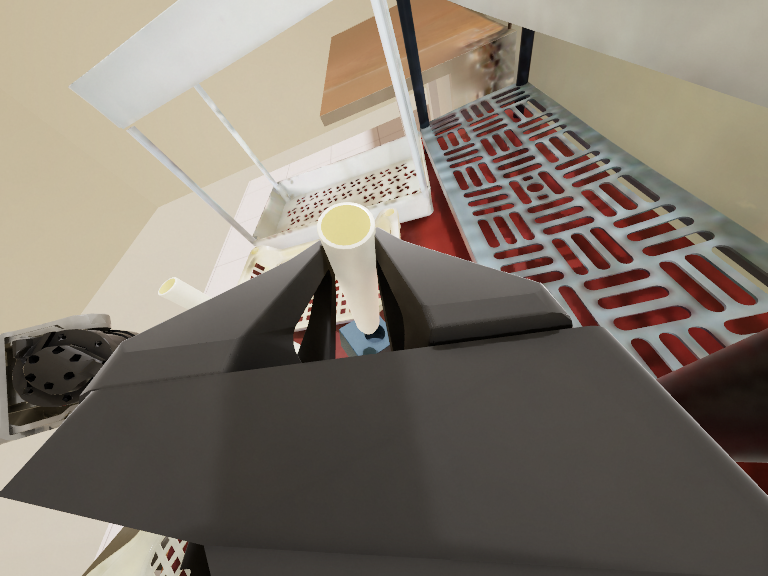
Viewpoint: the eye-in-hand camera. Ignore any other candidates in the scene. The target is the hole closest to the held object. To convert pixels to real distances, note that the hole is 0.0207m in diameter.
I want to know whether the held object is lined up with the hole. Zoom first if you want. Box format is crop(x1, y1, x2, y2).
crop(300, 260, 430, 390)
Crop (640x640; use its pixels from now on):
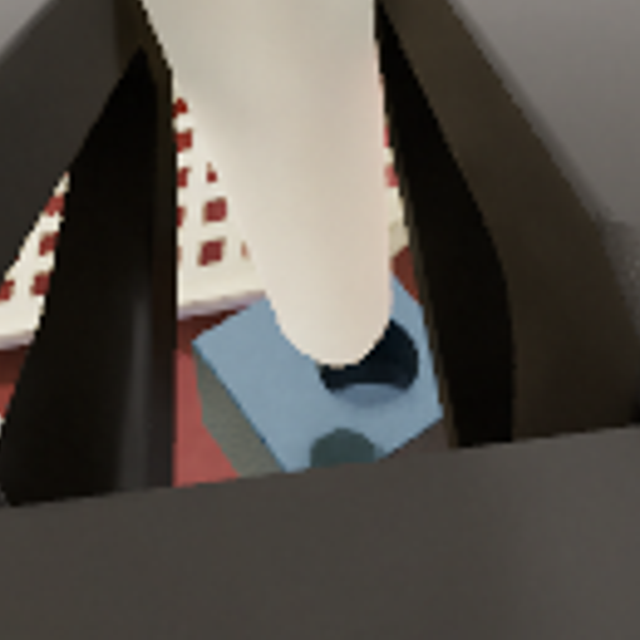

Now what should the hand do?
Tilt the held object's back end 3.5° right and 14.6° away from the camera, pivoting on its leading end. Shift the held object 6 mm right and 8 mm away from the camera. Then guide it straight in.
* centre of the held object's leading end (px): (338, 324)
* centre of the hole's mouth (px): (367, 359)
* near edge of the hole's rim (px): (364, 407)
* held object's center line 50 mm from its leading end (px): (319, 238)
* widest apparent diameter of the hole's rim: 104 px
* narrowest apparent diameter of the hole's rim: 94 px
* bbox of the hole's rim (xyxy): [315, 313, 419, 407]
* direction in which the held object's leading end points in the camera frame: [0.00, 0.39, 0.92]
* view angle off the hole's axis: 26.7°
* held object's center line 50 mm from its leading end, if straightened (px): (348, 160)
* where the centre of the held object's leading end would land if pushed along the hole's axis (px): (334, 392)
